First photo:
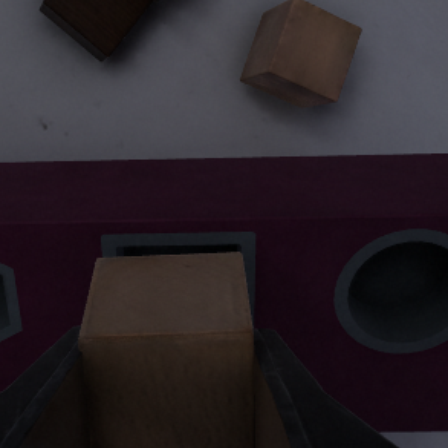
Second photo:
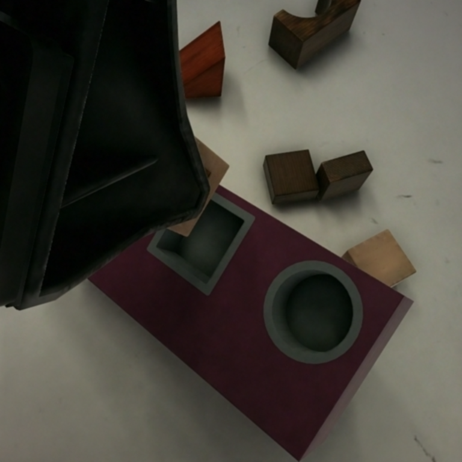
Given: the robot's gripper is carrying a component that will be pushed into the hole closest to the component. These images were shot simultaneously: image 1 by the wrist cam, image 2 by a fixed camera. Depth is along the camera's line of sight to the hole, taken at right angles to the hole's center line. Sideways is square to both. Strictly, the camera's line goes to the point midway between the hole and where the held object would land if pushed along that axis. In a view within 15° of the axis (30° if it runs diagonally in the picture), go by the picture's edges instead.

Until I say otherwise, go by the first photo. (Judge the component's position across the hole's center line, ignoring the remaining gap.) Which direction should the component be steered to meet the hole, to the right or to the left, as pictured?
It should be steered to the right.

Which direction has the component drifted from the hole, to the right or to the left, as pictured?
It has drifted to the left.

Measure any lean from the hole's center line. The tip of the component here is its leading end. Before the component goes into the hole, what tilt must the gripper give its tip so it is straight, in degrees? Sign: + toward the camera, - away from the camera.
+3°

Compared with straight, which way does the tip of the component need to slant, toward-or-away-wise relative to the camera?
Toward the camera

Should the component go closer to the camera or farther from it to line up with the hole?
Farther

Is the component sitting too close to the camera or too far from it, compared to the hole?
Too close

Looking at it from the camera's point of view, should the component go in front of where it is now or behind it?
behind
